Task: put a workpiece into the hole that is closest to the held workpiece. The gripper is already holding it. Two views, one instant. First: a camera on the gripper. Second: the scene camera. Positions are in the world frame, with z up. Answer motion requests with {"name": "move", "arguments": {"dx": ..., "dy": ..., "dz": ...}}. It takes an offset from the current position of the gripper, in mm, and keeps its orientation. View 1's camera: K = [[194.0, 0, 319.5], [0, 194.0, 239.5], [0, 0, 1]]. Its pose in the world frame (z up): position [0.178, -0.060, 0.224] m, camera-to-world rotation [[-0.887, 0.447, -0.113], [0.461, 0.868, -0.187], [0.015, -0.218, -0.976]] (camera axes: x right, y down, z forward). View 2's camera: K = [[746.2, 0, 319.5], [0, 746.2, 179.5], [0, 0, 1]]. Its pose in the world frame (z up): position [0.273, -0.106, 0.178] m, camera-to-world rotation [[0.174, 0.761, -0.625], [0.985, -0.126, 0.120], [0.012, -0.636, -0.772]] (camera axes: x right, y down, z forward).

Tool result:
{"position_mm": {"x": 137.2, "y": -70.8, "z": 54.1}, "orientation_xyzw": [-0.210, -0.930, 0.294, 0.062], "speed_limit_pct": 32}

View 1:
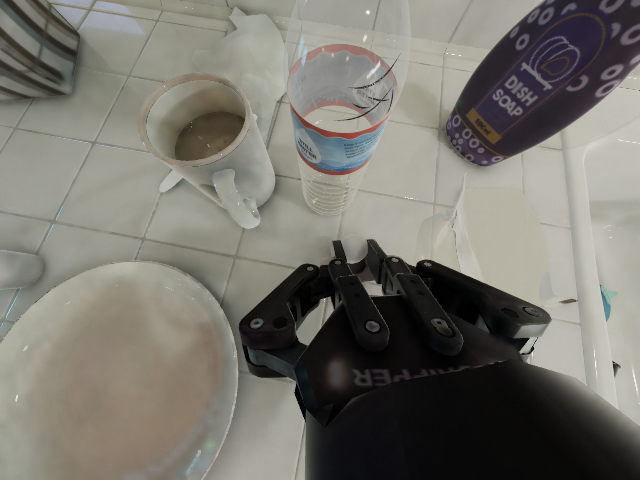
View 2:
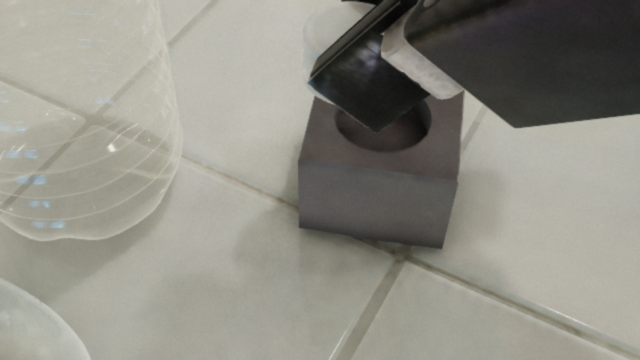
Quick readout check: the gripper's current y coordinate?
-70.8
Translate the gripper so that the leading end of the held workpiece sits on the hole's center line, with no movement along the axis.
{"name": "move", "arguments": {"dx": -2.7, "dy": 10.2, "dz": 0.0}}
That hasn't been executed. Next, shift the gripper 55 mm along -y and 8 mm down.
{"name": "move", "arguments": {"dx": 0.0, "dy": -55.0, "dz": -8.0}}
